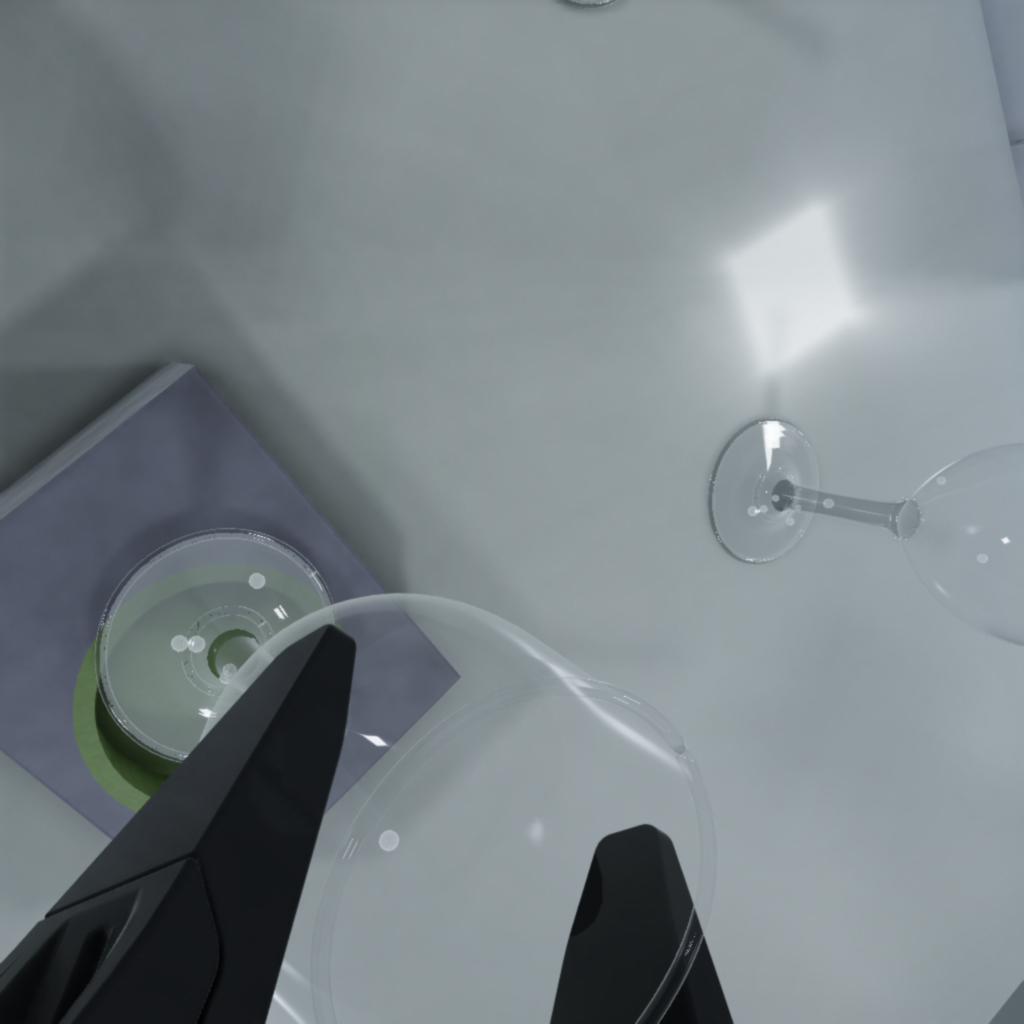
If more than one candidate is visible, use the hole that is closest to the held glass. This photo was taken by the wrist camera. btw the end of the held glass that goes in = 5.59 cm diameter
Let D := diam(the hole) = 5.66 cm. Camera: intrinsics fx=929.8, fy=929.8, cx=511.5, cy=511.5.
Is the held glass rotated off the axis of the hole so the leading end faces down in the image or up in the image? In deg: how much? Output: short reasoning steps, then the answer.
Leading end at (221, 644)
50 mm back along its center line: (289, 701)
If it were straight, that would be at (278, 718)
The difference has a component of 15.3 px up in the image
At about 4.99 px/mm, that's 15.3 / 4.99 = 3.1 mm
Its rear end leans asin(3.1 / 50) = 4° that way, so its leading end points down in the image
Answer: down, 4 degrees

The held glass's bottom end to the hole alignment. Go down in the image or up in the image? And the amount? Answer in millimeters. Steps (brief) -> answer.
Leading end at (221, 644), hole at (222, 695)
Gap along the axis ≈ 4.7 mm
Pushed straight in, it lands at (216, 639)
Its miss has a component of 56.9 px up in the image
Scale that way ≈ 3.96 px/mm
Offset = 56.9 / 3.96 = 14.4 mm
Answer: down, 14.4 mm

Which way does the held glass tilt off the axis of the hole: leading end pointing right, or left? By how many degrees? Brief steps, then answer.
Leading end at (221, 644)
50 mm back along its center line: (289, 701)
If it were straight, that would be at (278, 718)
The difference has a component of 12.5 px right
At about 5.33 px/mm, that's 12.5 / 5.33 = 2.3 mm
Its rear end leans asin(2.3 / 50) = 3° that way, so its leading end points left
Answer: left, 3 degrees

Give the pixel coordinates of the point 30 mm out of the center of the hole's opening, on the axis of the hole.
(252, 741)

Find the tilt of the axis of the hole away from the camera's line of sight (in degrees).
23 degrees

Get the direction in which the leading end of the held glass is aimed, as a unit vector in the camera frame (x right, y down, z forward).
[-0.52, -0.09, 0.85]
